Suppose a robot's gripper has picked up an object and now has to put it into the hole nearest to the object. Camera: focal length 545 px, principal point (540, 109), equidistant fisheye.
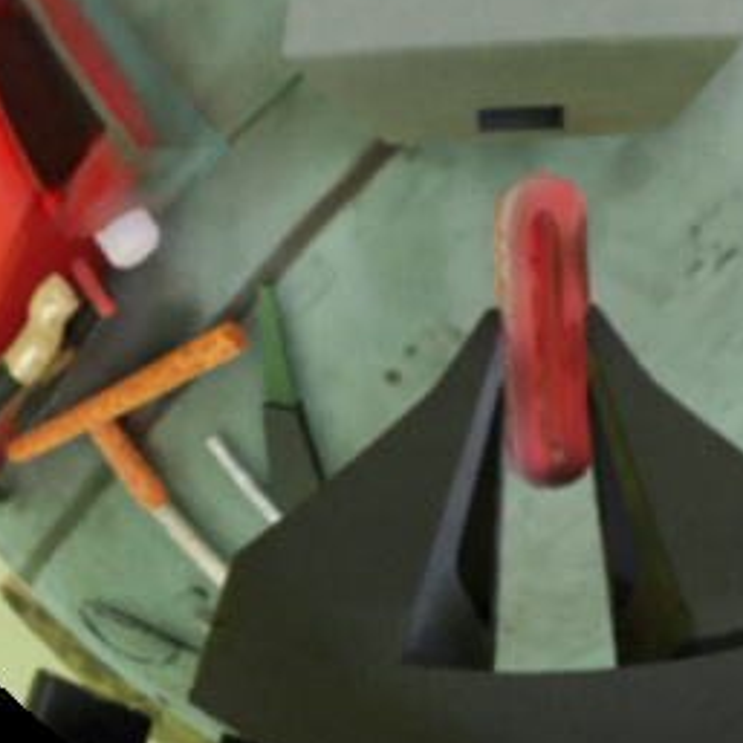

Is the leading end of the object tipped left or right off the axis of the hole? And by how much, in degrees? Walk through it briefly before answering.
Leading end at (535, 176)
50 mm back along its center line: (545, 411)
If it were straight, that would be at (547, 417)
The difference has a component of 1.9 px left
At about 4.89 px/mm, that's 1.9 / 4.89 = 0.4 mm
Its rear end leans asin(0.4 / 50) = 0° that way
So: 0°

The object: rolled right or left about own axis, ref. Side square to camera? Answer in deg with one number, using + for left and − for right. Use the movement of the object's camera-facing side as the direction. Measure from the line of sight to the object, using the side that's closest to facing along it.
-9

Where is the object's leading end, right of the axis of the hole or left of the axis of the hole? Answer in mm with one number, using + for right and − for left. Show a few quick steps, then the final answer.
Leading end at (535, 176), hole at (519, 119)
Gap along the axis ≈ 10.1 mm
Pushed straight in, it lands at (533, 128)
Its miss has a component of 14.1 px right
Scale that way ≈ 4.93 px/mm
Offset = 14.1 / 4.93 = 2.9 mm
So: 2.9

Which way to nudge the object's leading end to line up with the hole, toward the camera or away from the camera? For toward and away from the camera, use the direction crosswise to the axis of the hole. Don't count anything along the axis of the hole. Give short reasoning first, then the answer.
Leading end at (535, 176), hole at (519, 119)
Gap along the axis ≈ 10.1 mm
Pushed straight in, it lands at (533, 128)
Its miss has a component of 9.3 px away from the camera
Scale that way ≈ 1.23 px/mm
Offset = 9.3 / 1.23 = 7.6 mm
So: Toward

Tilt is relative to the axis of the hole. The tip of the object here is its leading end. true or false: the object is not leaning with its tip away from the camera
true

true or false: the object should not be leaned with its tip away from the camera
false

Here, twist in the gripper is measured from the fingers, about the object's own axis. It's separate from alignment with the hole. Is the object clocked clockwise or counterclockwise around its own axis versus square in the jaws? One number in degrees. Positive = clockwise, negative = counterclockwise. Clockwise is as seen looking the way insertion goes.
9

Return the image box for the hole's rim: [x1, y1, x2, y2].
[467, 105, 567, 132]

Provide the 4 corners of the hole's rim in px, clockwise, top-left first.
(467, 109), (567, 105), (563, 128), (478, 132)

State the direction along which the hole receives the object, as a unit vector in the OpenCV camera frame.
[-0.05, -0.96, 0.27]
